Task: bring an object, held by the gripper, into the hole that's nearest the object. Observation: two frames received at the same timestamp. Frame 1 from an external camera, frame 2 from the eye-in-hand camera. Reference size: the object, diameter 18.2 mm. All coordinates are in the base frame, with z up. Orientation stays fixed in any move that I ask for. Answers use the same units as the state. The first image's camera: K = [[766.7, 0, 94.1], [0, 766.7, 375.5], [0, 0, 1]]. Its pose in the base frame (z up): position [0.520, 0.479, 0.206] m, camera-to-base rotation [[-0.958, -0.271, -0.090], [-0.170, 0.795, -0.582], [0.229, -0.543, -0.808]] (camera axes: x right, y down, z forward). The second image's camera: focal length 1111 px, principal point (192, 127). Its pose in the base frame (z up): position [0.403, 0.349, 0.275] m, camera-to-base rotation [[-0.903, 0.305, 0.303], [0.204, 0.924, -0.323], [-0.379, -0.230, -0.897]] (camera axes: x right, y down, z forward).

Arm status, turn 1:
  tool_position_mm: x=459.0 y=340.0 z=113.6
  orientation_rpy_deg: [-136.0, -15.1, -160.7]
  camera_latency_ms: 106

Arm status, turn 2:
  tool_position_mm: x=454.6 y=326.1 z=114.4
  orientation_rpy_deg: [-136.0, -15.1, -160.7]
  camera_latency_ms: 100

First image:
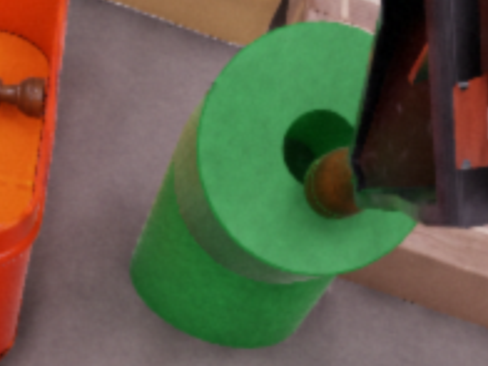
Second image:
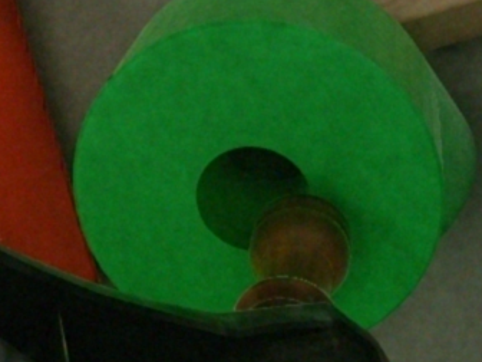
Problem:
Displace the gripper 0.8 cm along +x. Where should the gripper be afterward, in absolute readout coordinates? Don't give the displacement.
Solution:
x=462.6 y=326.1 z=114.4
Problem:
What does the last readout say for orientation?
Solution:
[-136.0, -15.1, -160.7]
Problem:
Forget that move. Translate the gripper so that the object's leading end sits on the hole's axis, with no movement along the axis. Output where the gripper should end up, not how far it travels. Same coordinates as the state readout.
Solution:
x=461.0 y=318.9 z=120.0
